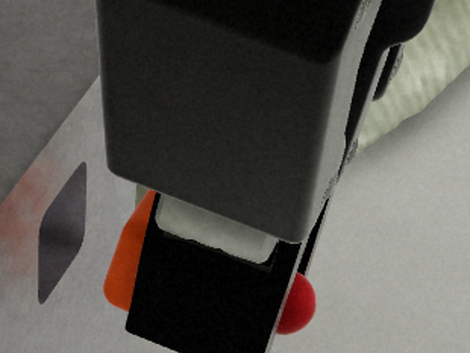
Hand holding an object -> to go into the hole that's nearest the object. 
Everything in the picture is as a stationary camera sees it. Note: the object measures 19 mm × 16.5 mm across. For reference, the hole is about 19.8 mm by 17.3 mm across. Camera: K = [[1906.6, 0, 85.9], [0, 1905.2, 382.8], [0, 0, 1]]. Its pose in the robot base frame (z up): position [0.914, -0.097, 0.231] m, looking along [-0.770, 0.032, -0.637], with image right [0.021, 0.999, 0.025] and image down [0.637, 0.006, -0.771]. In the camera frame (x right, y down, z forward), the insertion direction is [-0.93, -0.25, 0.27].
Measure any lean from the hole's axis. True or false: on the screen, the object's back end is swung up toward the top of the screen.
False

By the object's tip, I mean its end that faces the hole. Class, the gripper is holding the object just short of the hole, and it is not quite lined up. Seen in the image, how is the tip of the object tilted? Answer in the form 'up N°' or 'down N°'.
up 10°

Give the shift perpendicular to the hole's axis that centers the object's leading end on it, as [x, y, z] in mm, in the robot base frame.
[0.2, -0.1, -2.8]

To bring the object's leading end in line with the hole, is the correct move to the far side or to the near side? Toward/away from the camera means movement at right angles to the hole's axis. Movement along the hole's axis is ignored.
Far side

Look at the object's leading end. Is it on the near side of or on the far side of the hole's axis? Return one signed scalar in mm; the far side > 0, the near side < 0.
-1.5

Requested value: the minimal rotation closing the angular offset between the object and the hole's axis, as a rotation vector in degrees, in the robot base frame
[12, -5, 0]

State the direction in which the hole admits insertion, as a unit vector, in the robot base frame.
[-0.38, -0.92, 0.00]

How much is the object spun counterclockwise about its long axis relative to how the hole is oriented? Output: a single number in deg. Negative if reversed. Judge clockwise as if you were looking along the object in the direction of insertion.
-1

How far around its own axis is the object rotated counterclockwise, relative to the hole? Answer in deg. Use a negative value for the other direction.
-1

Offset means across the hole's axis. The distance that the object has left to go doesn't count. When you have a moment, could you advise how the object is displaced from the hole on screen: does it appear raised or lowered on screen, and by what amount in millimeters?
Raised, 2.4 mm

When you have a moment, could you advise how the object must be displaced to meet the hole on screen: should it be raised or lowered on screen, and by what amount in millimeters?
Lowered, 2.4 mm

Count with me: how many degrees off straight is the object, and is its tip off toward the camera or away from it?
9 degrees, toward the camera.

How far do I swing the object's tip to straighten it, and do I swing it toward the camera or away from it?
9°, away from the camera

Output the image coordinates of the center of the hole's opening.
[62, 232]

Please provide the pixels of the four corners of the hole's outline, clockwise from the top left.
[87, 153], [84, 243], [37, 312], [38, 220]

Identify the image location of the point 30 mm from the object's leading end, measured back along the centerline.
[307, 313]

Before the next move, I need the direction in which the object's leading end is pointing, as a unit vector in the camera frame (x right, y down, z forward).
[-0.90, -0.42, 0.10]

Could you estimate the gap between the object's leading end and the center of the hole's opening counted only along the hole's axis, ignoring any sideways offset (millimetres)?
10.6 mm

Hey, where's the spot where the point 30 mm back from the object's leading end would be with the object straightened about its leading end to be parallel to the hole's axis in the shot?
[317, 278]

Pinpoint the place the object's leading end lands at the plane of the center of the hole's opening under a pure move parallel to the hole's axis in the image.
[63, 216]

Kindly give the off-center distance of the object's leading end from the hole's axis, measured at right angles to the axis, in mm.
2.8 mm
